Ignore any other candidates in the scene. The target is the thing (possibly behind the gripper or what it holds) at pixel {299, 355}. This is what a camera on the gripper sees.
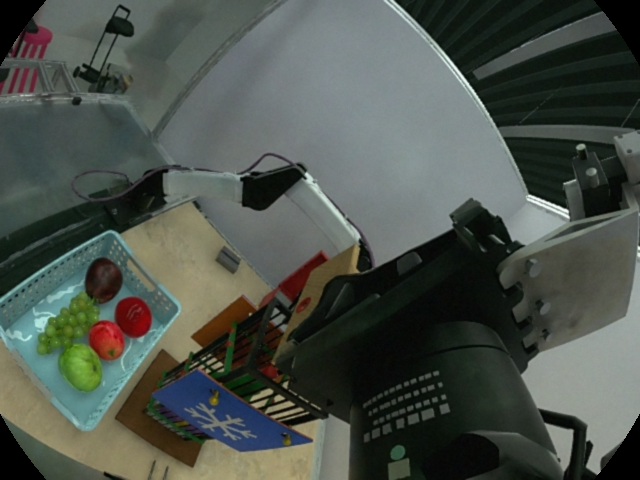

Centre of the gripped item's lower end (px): (336, 345)
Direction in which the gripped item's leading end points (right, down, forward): [-0.71, 0.50, 0.50]
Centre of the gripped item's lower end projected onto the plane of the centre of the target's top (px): (306, 360)
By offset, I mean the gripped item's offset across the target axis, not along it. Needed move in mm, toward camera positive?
5.7 mm
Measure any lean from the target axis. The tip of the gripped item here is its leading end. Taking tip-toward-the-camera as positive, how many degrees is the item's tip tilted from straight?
-10 degrees
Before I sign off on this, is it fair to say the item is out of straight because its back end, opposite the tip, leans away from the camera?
No
